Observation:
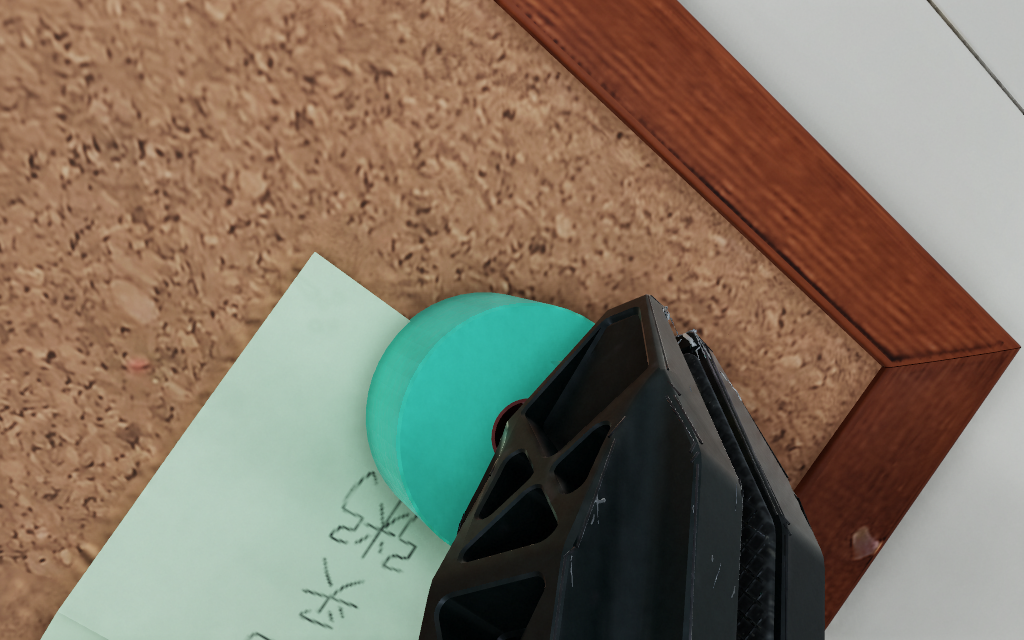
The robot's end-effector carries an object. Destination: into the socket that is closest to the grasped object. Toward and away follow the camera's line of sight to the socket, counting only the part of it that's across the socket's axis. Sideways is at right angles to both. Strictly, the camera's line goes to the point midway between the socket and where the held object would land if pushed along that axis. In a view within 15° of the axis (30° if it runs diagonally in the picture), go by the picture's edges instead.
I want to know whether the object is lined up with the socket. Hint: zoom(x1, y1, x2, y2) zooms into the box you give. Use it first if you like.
zoom(380, 180, 710, 510)
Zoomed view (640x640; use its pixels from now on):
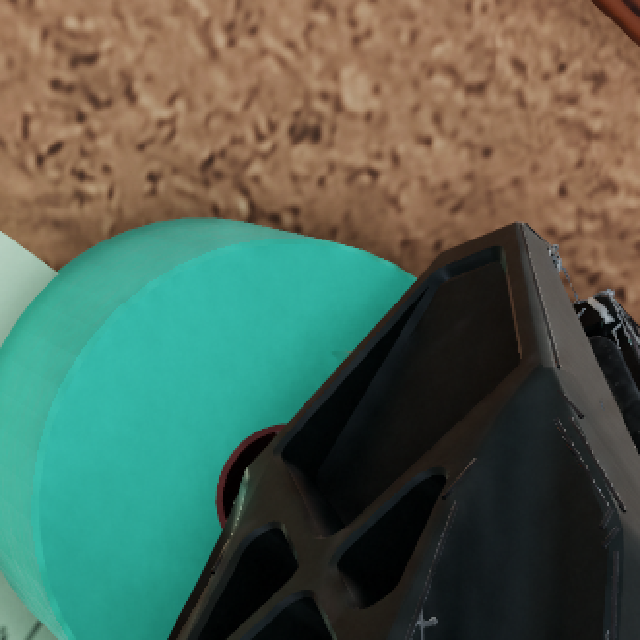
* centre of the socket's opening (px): [285, 495]
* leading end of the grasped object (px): [330, 351]
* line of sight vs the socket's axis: 23°
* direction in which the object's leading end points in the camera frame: [-0.48, -0.15, 0.86]
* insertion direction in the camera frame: [-0.33, -0.09, 0.94]
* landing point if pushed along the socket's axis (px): [312, 345]
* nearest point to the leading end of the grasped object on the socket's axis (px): [302, 504]
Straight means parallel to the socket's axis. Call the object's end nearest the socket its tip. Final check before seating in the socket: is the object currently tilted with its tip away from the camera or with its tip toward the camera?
It is tilted with its tip 10° toward the camera.
